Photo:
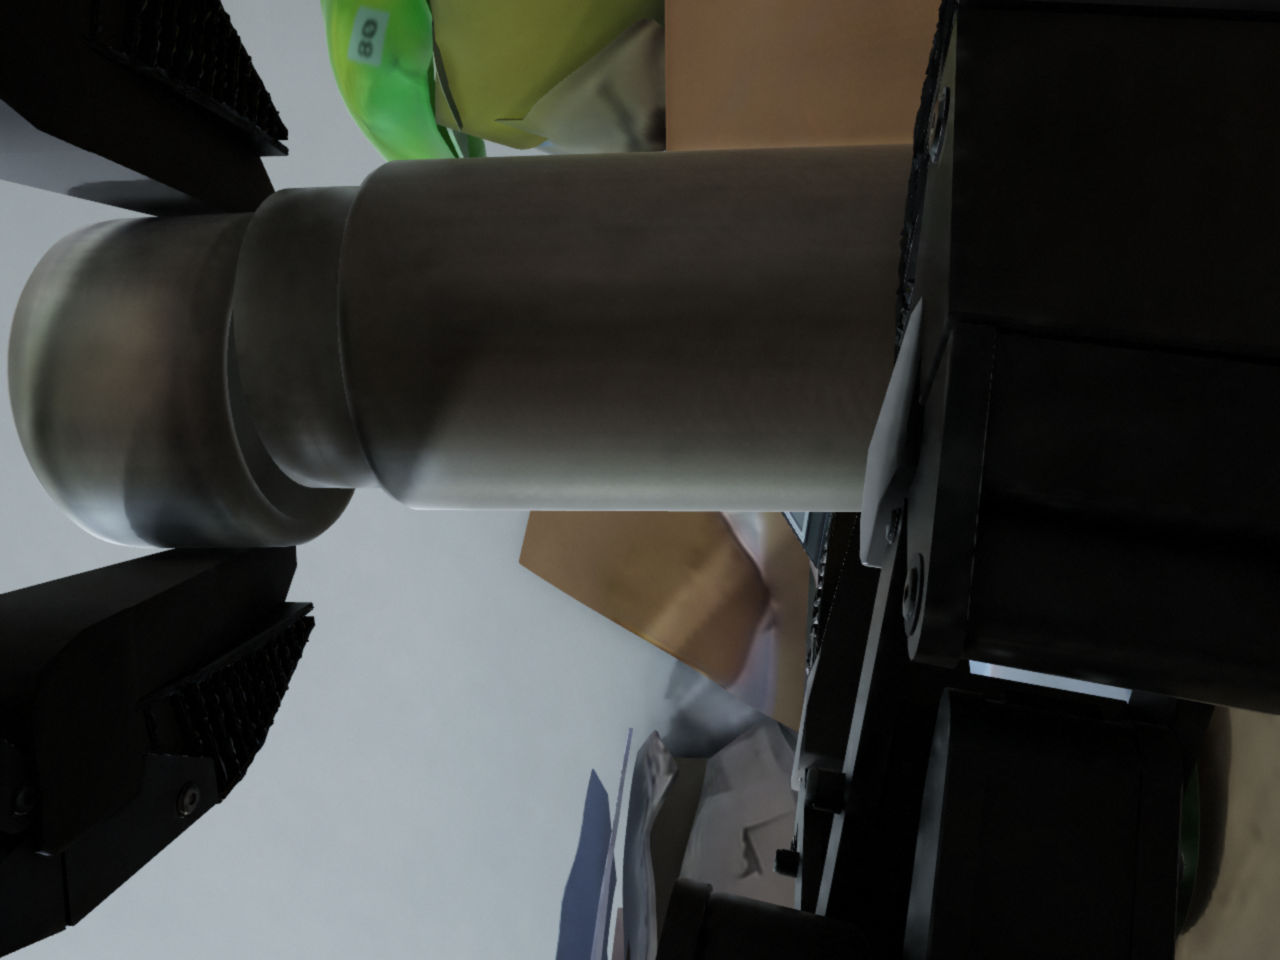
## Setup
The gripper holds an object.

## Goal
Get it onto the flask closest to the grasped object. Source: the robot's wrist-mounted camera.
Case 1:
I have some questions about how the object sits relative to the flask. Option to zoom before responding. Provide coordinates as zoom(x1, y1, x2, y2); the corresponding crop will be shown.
zoom(0, 60, 690, 750)
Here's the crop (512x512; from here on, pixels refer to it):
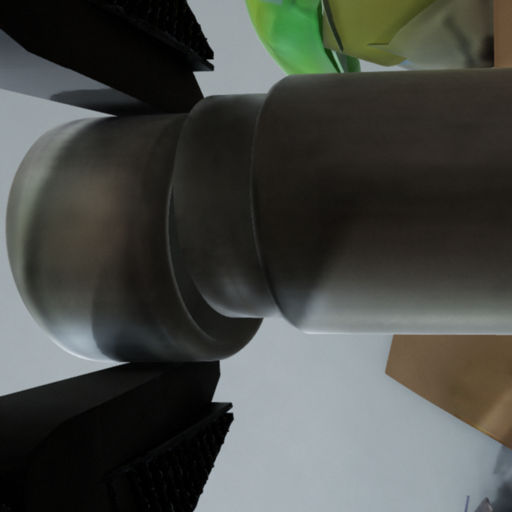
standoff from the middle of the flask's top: 2.8 mm
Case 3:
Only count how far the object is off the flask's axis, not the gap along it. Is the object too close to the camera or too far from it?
Too far
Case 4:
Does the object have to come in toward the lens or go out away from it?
in
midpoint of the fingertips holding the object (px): (215, 240)
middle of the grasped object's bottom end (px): (228, 239)
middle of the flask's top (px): (231, 209)
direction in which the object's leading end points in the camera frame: [1.00, -0.01, -0.10]
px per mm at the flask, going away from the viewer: 1.9
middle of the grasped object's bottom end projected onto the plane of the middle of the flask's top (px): (238, 238)
